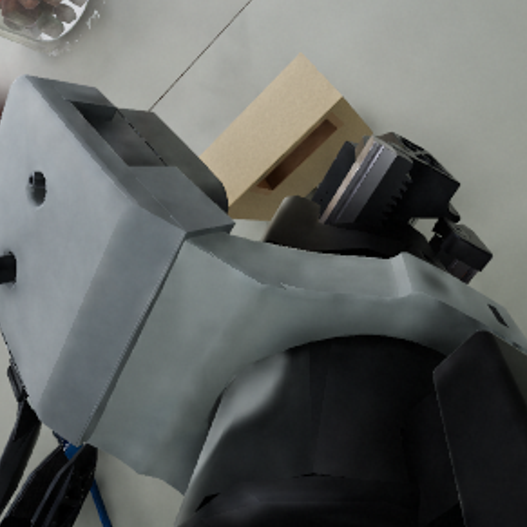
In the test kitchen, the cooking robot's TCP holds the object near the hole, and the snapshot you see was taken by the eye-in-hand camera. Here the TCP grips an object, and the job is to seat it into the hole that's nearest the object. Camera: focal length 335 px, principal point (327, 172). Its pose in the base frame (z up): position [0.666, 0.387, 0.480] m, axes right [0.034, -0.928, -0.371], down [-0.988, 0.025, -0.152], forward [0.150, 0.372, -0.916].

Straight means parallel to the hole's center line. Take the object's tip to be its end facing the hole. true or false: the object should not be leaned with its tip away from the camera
true
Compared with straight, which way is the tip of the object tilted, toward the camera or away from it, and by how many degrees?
Away from the camera, 5°
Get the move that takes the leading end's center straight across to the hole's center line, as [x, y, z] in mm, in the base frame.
[-3.5, 3.9, -17.2]
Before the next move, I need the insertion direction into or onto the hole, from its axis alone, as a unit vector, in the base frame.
[0.75, 0.66, 0.00]
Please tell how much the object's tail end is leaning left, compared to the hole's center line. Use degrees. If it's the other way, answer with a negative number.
-11
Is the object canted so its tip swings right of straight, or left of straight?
Left
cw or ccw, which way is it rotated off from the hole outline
ccw
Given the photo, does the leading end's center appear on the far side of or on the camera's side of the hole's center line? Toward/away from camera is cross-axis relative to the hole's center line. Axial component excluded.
Camera's side
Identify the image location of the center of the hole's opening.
(297, 156)
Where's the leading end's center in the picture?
(326, 189)
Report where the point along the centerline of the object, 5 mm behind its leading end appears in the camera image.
(333, 195)
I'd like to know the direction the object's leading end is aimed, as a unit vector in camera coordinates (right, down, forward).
[-0.71, -0.56, 0.42]
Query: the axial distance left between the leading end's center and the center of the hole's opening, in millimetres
33.2 mm
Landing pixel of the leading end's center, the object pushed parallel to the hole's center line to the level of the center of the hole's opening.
(290, 144)
